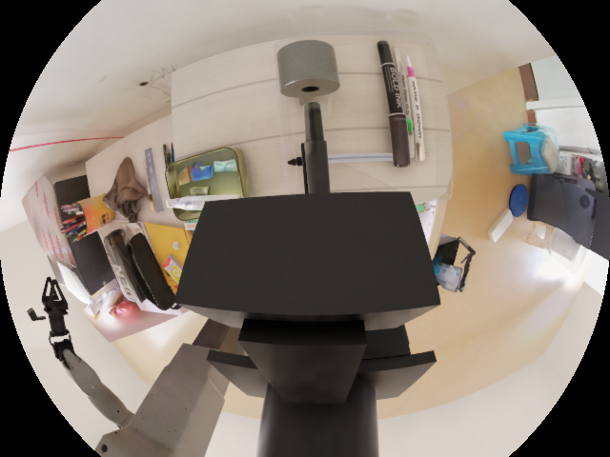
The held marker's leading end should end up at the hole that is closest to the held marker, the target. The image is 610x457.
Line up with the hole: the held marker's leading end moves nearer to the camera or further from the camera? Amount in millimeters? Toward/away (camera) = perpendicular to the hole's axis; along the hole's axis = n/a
Can't tell exactly from this view: probably between 1 mm nearer and 10 mm further. A closer look or another angle would help.
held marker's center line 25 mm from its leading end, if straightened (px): (314, 133)
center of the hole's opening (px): (310, 89)
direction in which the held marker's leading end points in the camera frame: [-0.08, -0.97, -0.21]
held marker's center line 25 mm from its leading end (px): (314, 133)
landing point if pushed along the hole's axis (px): (309, 86)
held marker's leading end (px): (311, 103)
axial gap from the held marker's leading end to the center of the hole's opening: 14 mm

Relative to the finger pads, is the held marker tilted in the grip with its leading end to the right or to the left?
left

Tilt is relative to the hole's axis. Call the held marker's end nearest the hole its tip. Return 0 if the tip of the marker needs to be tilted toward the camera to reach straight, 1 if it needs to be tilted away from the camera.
0

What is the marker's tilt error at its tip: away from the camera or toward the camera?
The tip is off by 6.3° away from the camera.
